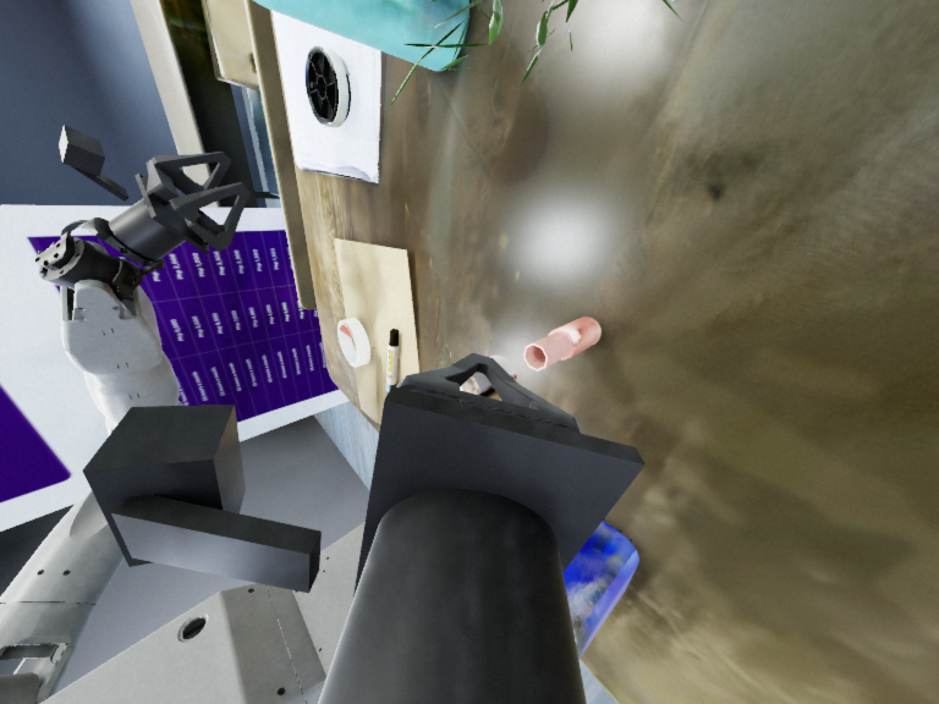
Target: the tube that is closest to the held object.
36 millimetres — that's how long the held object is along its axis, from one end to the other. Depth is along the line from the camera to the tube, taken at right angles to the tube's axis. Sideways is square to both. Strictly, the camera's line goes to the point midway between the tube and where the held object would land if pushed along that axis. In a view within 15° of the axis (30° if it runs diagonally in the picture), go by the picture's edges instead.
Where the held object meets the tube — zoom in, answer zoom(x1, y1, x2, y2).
zoom(450, 310, 580, 440)
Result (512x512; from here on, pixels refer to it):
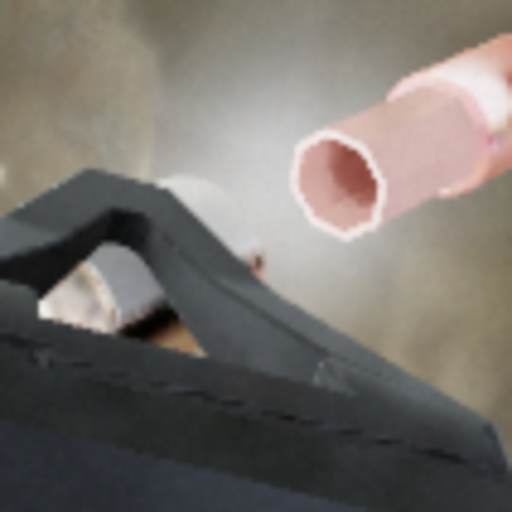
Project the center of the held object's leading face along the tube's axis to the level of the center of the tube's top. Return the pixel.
(328, 188)
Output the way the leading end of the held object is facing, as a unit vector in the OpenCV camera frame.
[0.65, -0.22, 0.73]
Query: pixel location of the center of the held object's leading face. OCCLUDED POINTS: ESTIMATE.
(197, 253)
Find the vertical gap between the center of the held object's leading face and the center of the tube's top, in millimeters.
35.8 mm
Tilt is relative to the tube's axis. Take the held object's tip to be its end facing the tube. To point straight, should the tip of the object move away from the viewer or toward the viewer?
toward
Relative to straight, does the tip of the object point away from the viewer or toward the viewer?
away
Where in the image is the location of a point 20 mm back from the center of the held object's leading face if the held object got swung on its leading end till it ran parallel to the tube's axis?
(110, 297)
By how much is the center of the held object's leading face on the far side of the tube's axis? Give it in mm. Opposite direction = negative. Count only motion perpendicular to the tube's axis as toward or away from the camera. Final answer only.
1.9
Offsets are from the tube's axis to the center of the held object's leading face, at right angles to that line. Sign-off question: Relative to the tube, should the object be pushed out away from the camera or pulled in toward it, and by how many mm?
In toward the camera, 1.9 mm
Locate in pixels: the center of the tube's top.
(336, 184)
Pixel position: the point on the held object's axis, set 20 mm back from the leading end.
(119, 290)
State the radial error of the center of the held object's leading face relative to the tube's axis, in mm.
1.9 mm
